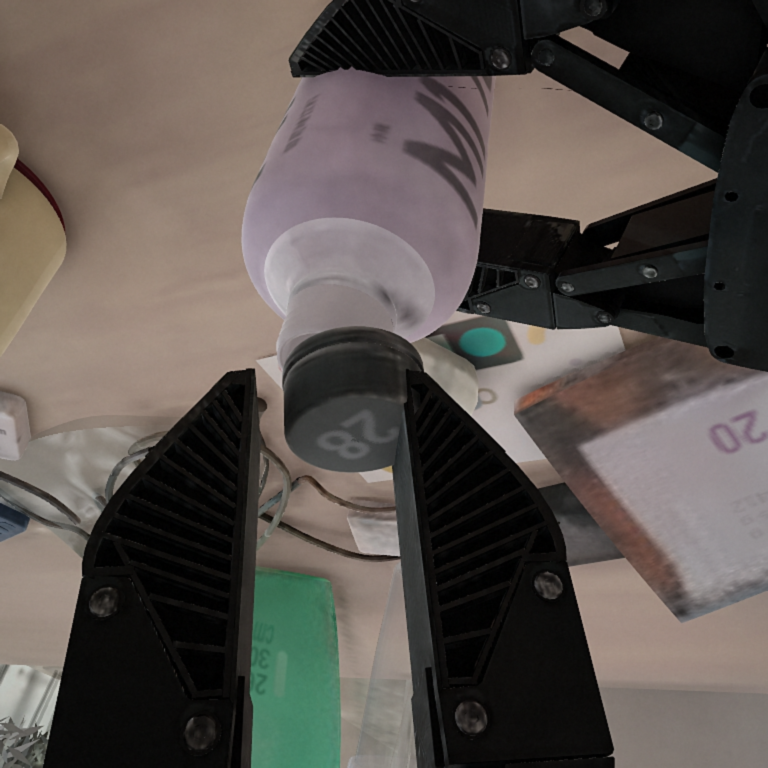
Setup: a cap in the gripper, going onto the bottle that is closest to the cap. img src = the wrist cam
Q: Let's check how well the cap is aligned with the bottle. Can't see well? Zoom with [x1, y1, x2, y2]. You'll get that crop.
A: [230, 240, 510, 520]
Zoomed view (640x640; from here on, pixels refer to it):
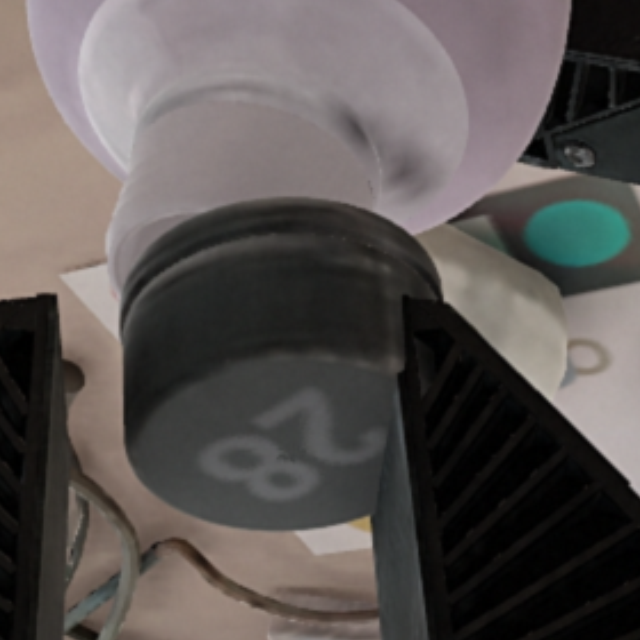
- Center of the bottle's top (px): (225, 288)
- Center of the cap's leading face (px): (281, 302)
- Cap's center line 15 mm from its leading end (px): (289, 432)
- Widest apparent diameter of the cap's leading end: 322 px
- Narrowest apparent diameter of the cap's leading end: 202 px
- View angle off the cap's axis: 51°
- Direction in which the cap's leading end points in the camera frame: [-0.08, -0.79, 0.61]
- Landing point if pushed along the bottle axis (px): (288, 272)
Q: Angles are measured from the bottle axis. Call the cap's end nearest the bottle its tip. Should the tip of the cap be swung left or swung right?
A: It should be swung right.
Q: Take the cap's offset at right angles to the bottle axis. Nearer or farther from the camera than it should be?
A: nearer
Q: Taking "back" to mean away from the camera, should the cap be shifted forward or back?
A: back
